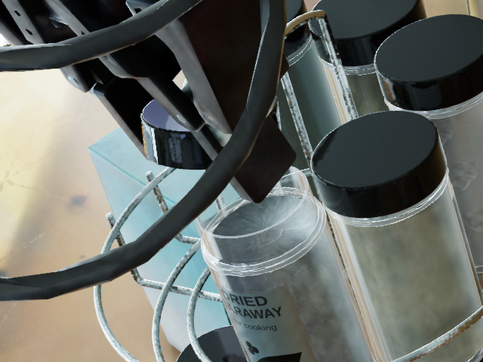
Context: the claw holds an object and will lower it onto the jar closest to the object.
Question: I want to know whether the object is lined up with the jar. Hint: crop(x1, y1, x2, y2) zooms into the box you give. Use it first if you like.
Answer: crop(140, 50, 440, 350)
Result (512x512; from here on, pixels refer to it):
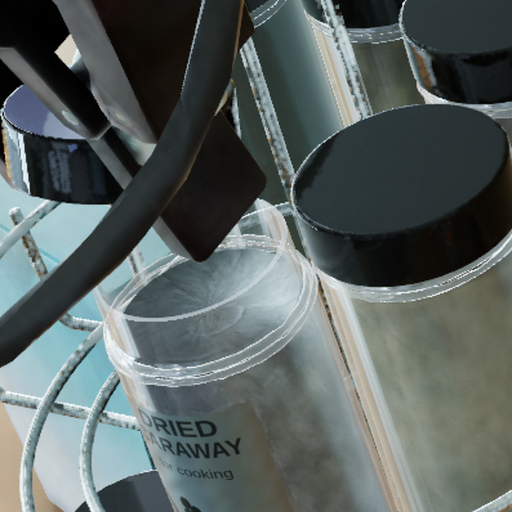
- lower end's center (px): (124, 158)
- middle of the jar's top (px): (188, 255)
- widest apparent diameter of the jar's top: 205 px
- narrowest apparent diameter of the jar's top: 112 px
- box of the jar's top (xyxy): [91, 193, 287, 321]
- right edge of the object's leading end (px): (240, 141)
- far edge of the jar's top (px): (168, 204)
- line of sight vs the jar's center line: 57°
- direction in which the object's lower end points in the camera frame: [0.10, 0.91, 0.39]
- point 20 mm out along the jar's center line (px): (157, 174)
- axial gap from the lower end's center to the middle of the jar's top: 29 mm
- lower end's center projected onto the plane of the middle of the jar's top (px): (170, 279)

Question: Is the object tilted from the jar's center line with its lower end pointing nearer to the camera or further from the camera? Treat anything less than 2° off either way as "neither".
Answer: nearer

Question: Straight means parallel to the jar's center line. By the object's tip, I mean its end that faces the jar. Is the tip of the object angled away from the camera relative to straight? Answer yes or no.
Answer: no

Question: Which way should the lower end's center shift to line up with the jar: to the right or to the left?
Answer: right

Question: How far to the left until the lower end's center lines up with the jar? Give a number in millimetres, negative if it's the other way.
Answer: -5

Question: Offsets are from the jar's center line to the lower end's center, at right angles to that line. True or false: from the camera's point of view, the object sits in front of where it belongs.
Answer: True

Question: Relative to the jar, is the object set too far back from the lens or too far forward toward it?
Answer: Too far forward toward the lens, 5 mm.
